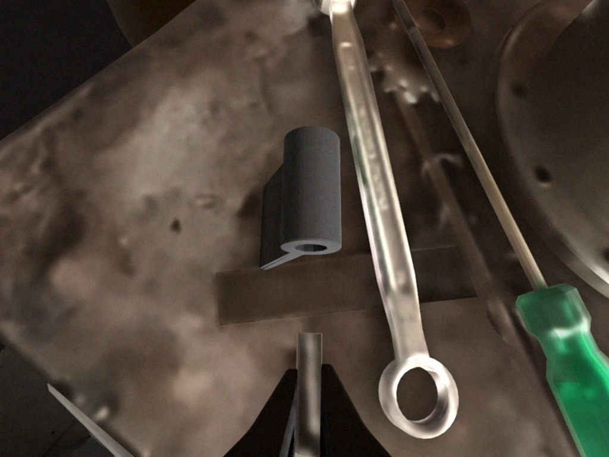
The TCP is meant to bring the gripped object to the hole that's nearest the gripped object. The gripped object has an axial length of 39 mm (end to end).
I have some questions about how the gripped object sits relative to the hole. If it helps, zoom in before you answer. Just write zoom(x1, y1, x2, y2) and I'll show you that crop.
zoom(190, 147, 500, 457)
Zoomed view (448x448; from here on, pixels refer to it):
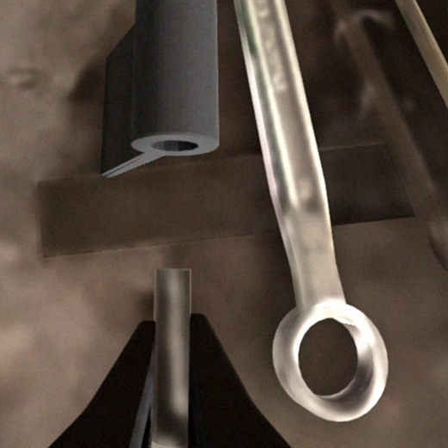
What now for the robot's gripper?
Move the gripped object 2 mm away from the viewer. Then slide it straight in.
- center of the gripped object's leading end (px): [172, 269]
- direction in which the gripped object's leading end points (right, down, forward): [0.01, -0.96, 0.26]
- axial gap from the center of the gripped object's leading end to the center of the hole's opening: 28 mm
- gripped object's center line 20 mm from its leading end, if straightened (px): [171, 369]
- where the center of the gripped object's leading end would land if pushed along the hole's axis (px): [173, 144]
